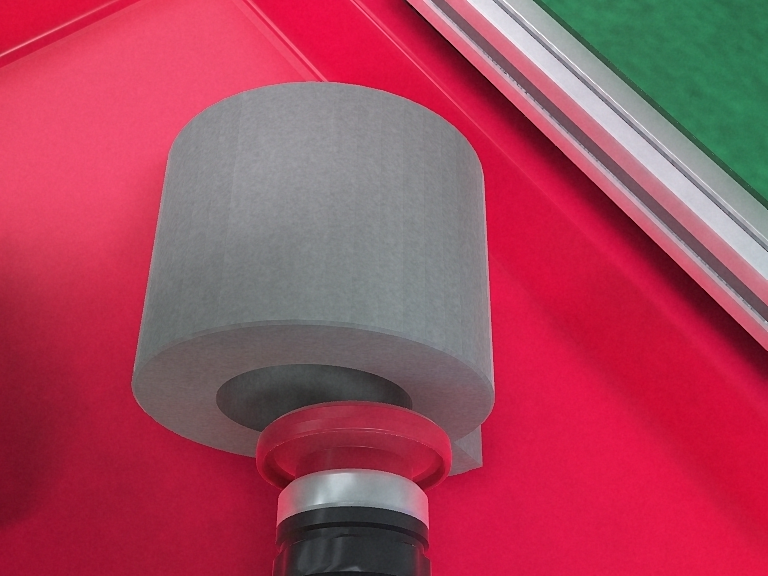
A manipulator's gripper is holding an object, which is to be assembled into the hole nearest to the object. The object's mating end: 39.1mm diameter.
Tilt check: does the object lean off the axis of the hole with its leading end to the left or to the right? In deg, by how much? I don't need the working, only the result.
Left, 1°
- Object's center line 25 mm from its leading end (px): (352, 554)
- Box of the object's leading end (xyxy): [267, 393, 441, 466]
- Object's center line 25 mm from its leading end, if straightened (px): (350, 556)
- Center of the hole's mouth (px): (314, 405)
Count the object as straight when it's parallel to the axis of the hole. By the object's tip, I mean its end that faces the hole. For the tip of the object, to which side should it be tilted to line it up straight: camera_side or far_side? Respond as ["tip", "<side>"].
["tip", "camera_side"]
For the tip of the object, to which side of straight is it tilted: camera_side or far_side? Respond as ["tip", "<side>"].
["tip", "far_side"]
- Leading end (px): (354, 432)
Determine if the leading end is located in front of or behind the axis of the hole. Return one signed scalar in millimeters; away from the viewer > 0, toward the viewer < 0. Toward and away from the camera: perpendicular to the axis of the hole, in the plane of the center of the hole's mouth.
-2.0
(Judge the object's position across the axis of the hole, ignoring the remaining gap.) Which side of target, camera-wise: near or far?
Near.
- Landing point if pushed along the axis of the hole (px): (355, 403)
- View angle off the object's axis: 66°
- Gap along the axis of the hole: 6.4 mm
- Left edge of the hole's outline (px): (216, 402)
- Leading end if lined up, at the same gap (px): (313, 434)
